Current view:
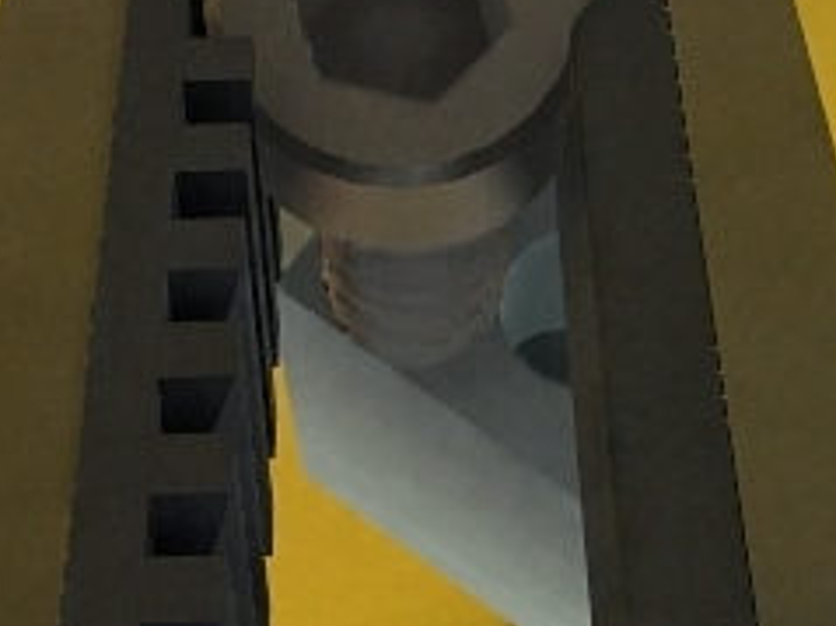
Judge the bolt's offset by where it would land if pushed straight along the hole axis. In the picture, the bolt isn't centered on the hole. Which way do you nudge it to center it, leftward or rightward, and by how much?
Rightward, 7.6 mm
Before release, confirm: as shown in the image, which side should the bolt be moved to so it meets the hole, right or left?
Right
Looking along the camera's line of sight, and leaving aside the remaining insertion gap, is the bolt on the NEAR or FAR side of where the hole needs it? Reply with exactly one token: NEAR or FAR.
NEAR
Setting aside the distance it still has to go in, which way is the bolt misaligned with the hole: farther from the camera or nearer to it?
Nearer
